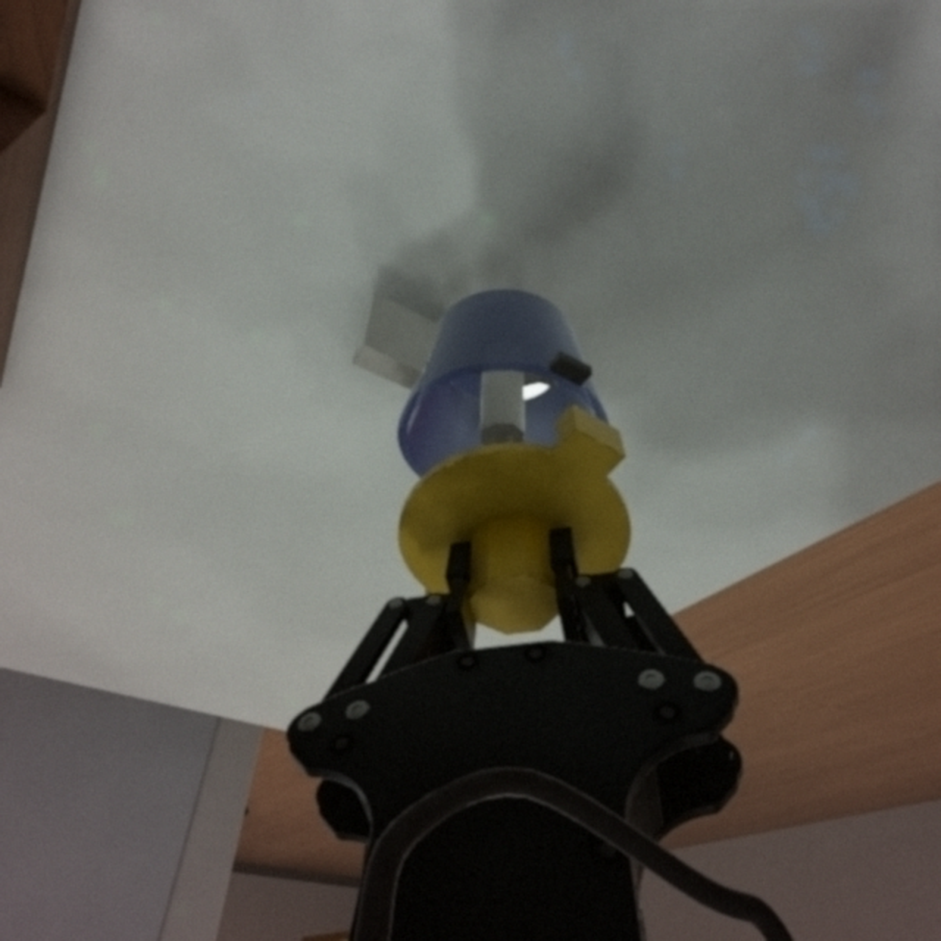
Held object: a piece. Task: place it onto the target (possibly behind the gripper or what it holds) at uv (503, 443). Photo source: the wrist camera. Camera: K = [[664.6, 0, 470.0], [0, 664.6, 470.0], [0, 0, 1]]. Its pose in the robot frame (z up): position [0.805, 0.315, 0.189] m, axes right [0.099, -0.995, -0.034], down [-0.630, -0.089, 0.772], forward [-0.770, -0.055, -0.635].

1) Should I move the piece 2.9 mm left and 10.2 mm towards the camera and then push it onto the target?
No. Tilt the piece's back end 12° away from the camera, pivoting on its leading end. Then make that move, and slide it straight on.

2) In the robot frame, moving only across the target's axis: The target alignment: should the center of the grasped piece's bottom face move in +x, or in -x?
+x

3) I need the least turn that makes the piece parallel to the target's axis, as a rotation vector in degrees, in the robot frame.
[1, -12, 0]

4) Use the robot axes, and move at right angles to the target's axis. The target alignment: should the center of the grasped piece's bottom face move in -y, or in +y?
+y

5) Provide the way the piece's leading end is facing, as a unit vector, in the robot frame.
[-0.21, -0.02, -0.98]
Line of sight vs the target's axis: 48°
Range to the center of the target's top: 21.3 cm
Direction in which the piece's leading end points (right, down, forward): [0.03, -0.62, 0.78]
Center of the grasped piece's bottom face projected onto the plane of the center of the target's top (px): [512, 463]
